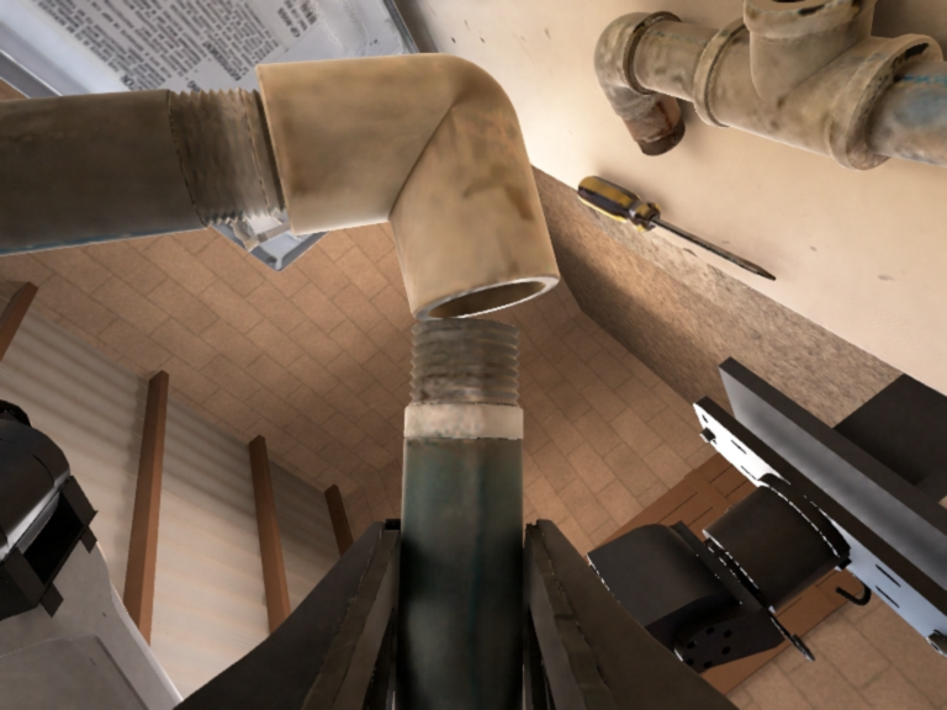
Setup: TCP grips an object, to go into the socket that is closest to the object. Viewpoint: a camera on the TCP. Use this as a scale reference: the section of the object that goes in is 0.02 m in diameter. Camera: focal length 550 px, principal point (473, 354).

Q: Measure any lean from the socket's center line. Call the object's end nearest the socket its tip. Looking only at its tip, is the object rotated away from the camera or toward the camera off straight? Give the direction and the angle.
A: Away from the camera, 5.5°

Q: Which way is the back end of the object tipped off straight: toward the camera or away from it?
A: The back end is tipped toward the camera.

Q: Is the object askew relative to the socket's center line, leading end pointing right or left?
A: right

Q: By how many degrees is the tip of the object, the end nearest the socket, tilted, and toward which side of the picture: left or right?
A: 14.6° to the right
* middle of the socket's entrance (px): (486, 300)
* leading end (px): (465, 329)
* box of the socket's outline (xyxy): [430, 282, 542, 317]
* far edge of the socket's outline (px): (487, 310)
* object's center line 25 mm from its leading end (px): (463, 467)
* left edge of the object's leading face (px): (412, 329)
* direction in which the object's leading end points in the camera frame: [0.02, -0.99, 0.17]
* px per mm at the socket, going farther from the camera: 1.0
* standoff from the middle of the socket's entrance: 3.9 mm
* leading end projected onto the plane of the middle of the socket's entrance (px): (460, 309)
